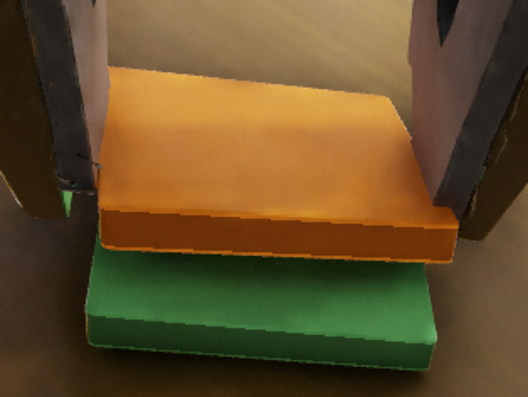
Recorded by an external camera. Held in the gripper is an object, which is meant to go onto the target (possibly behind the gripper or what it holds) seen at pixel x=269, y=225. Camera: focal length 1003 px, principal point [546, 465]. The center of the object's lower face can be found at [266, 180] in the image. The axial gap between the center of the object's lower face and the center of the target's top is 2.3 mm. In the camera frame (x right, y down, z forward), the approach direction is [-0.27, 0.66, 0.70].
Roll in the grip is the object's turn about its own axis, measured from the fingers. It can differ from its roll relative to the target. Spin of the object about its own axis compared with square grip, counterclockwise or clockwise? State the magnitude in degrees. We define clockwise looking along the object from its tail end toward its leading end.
5° counterclockwise

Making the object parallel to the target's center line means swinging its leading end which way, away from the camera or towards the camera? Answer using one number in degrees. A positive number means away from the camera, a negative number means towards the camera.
8

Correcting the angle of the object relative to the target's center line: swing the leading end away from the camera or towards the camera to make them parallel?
away
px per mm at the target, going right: 13.1

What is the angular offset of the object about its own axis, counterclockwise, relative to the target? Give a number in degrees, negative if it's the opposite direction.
6

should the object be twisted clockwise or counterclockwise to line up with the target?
clockwise

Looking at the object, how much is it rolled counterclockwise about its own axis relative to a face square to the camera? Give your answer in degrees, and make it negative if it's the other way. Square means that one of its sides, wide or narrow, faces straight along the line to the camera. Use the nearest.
9
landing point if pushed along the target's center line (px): [263, 204]
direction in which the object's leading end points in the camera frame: [-0.23, 0.76, 0.61]

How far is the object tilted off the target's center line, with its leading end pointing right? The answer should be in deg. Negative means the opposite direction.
1

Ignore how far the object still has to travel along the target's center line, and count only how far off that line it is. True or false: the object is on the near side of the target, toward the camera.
False

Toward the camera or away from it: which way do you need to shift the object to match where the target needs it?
Toward
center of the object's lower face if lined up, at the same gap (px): [271, 201]
